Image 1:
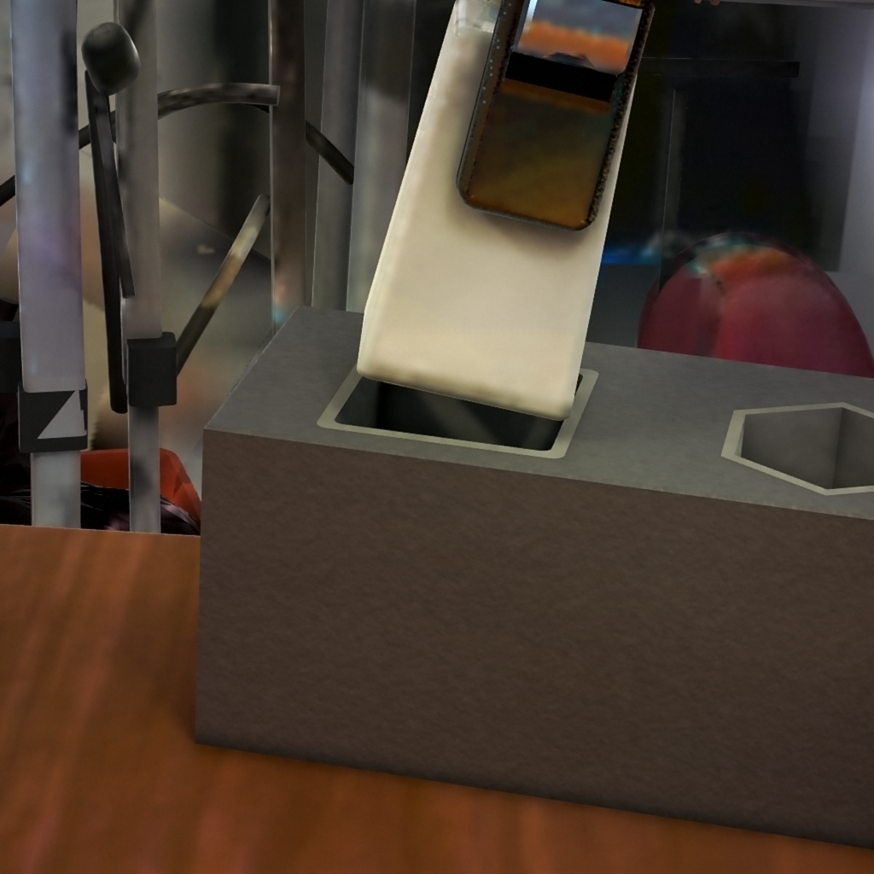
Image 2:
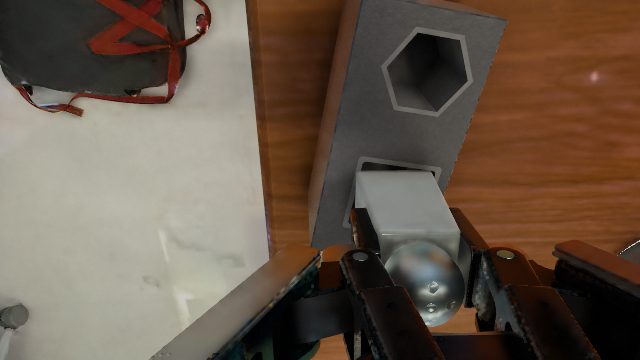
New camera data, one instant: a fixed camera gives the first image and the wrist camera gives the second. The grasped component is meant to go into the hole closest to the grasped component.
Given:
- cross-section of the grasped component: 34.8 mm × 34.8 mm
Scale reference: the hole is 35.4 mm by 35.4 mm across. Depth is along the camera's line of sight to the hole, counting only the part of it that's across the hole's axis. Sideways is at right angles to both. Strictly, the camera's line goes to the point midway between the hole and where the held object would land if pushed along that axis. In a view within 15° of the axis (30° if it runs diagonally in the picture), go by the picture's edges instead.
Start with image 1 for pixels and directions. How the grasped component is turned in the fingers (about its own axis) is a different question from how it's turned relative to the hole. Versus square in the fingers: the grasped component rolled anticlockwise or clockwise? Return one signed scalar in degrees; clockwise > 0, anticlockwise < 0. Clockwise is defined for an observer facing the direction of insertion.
1

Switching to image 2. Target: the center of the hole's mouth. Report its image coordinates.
[390, 198]

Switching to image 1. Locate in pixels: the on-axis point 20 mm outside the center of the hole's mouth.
[469, 283]

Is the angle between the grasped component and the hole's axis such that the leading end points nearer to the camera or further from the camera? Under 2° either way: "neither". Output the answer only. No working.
nearer

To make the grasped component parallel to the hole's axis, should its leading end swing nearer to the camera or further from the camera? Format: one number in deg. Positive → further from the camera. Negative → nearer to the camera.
3

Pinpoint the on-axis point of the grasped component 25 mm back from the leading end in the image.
[498, 223]

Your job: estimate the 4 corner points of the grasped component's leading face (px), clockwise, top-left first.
[363, 313], [562, 357], [569, 425], [354, 377]

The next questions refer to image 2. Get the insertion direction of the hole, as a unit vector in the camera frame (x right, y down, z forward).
[-0.04, -0.48, 0.87]

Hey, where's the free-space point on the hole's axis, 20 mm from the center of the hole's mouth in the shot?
[399, 222]

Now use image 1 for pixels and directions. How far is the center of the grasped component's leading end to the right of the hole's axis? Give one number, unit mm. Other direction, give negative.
0

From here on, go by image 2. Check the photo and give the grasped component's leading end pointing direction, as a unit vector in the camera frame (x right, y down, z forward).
[0.01, -0.33, 0.94]

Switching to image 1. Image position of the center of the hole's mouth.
[462, 397]

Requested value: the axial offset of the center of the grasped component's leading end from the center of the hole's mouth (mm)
5 mm

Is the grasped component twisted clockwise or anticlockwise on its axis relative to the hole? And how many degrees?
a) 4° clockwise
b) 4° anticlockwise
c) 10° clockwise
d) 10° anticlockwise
d

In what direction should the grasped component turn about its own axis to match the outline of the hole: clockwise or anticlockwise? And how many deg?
clockwise, 10°

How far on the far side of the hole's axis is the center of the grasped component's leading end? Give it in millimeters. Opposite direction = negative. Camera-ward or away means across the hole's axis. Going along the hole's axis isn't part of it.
0

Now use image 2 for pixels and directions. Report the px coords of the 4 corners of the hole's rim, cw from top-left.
[363, 161], [436, 171], [415, 232], [347, 224]

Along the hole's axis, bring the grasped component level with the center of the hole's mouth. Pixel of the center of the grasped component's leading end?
[389, 198]

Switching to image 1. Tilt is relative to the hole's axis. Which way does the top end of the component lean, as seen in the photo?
Right

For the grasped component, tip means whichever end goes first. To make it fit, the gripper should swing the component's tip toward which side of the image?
Right

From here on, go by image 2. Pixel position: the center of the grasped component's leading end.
[391, 204]

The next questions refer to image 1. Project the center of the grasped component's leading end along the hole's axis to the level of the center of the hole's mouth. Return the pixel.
[460, 396]

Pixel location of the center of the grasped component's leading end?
[462, 367]

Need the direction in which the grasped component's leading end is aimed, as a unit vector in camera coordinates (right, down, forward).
[-0.22, 0.92, 0.33]

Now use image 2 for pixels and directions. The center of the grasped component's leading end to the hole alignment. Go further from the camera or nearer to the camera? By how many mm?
0 mm

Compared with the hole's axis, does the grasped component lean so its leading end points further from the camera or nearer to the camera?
further

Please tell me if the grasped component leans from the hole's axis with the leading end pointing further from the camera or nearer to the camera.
further
